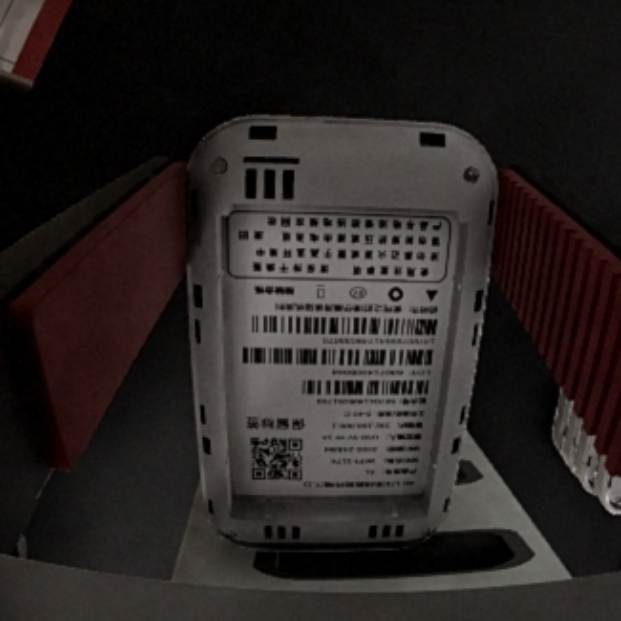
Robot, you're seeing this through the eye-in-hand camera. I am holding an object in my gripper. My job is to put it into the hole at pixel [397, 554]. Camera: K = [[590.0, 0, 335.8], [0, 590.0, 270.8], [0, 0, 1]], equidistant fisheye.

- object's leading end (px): (325, 541)
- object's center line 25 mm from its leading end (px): (329, 471)
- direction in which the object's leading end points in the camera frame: [-0.04, 0.95, 0.32]
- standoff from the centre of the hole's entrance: 4.2 mm
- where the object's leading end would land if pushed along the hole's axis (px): (325, 553)

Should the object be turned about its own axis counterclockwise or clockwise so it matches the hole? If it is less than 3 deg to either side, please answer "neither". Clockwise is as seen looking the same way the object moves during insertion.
neither

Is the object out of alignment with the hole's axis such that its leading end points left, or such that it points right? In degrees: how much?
1 deg left

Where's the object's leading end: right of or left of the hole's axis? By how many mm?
19.7 mm left

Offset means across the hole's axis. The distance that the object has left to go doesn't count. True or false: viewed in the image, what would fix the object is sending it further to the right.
True

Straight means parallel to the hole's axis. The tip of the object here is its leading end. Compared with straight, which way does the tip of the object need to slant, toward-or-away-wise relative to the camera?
Toward the camera
